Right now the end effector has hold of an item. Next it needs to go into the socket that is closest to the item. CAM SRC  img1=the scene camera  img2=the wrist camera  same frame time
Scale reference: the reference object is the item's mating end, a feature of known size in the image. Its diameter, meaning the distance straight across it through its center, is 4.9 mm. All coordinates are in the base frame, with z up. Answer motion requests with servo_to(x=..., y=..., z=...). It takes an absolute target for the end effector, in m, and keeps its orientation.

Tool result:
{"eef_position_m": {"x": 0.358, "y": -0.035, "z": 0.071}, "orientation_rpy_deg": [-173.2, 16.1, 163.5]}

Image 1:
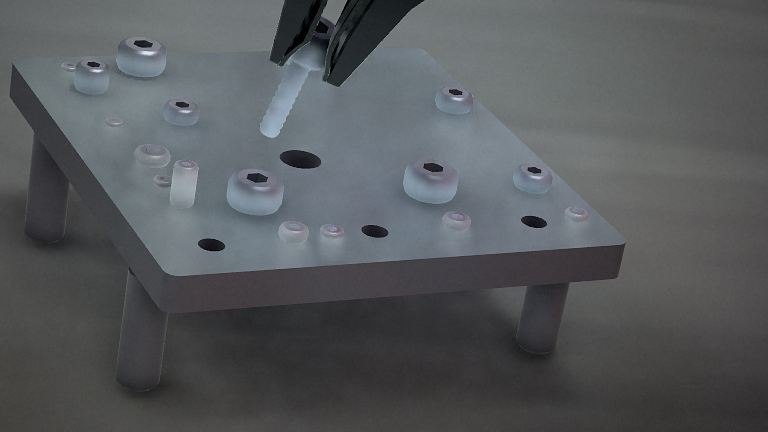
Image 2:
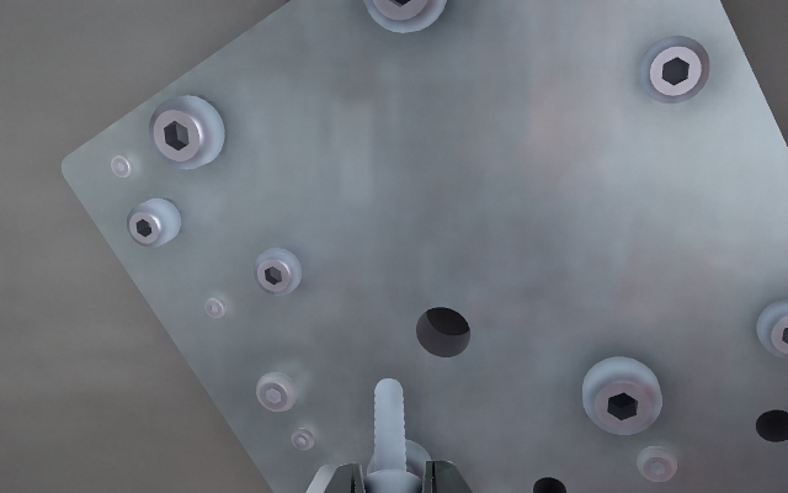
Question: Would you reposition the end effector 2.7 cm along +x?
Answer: servo_to(x=0.385, y=-0.035, z=0.071)
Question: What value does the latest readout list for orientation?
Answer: [-173.2, 16.1, 163.5]
